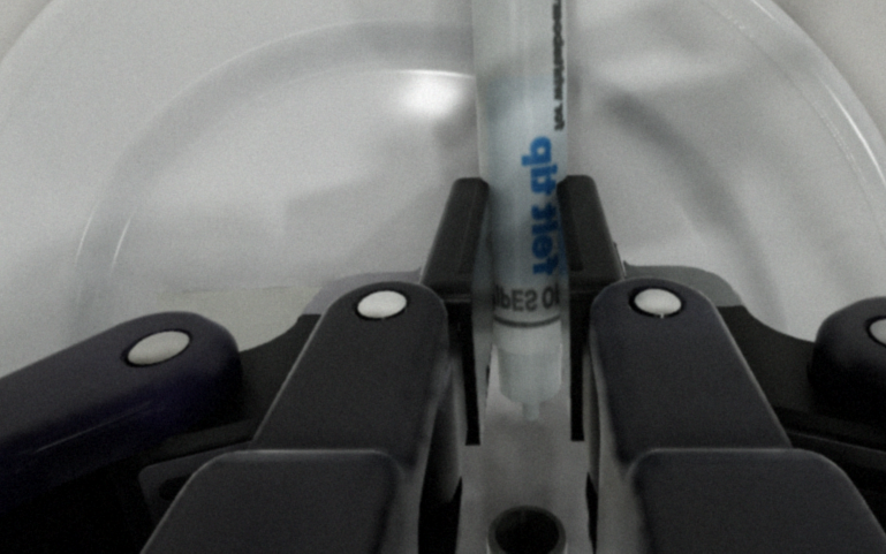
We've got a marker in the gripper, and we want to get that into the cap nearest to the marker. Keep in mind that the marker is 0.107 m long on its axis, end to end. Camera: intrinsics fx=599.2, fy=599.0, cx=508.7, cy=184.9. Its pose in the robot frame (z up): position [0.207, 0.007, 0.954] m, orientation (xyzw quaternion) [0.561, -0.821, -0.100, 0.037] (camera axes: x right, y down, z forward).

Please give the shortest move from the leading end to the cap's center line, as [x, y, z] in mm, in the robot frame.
[0.2, 0.6, 3.4]
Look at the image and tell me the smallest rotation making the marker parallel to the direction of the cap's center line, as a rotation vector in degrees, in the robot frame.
[2, 6, -1]
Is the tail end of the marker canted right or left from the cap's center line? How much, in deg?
left, 1°
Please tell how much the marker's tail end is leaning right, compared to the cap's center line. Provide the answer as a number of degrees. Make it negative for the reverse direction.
-1
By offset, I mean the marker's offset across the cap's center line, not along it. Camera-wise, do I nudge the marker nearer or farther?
nearer
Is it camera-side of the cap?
No.
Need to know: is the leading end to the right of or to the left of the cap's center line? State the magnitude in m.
right, 0.0007 m
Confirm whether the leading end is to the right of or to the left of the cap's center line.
right
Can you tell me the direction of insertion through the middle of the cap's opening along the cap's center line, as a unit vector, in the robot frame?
[-0.93, 0.36, 0.01]
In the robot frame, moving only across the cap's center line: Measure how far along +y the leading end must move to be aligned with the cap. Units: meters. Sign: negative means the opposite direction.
0.0006
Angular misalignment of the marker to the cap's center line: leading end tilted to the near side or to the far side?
far side
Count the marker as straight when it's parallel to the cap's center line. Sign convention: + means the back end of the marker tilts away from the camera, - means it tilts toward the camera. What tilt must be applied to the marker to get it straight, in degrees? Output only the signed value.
+7
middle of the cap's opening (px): (526, 533)
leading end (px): (530, 419)
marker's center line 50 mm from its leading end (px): (523, 160)
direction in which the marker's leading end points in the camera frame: [0.03, 0.95, 0.31]
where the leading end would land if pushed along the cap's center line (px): (530, 519)
